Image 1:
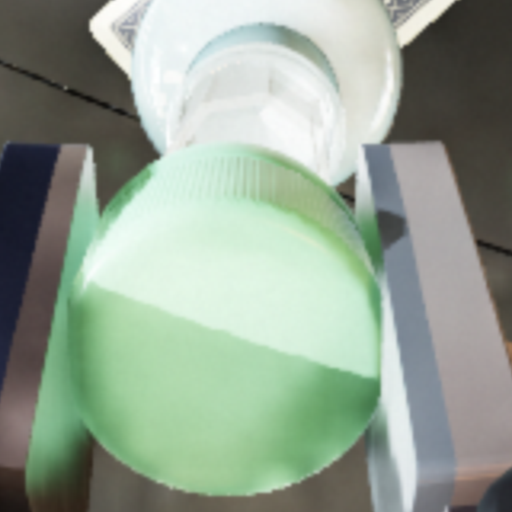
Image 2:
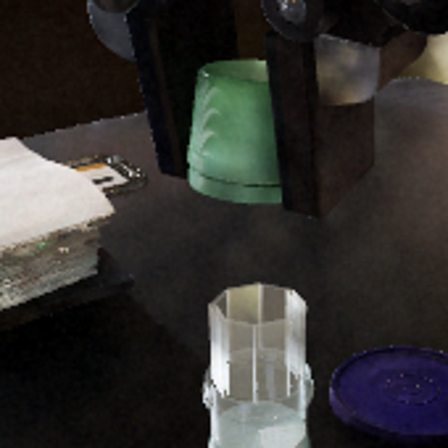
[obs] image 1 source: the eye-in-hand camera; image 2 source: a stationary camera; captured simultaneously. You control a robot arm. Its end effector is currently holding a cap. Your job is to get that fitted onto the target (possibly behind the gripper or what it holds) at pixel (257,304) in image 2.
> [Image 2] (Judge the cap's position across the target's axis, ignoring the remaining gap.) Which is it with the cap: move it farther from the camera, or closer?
Move it farther from the camera, 0.9 mm.
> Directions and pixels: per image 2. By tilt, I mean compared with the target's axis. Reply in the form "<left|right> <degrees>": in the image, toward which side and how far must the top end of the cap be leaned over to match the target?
left 5
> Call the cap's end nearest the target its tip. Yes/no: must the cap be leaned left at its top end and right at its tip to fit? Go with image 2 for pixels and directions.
yes
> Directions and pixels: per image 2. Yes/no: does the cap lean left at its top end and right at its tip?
no
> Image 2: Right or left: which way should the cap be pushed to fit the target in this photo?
It should be pushed to the right.
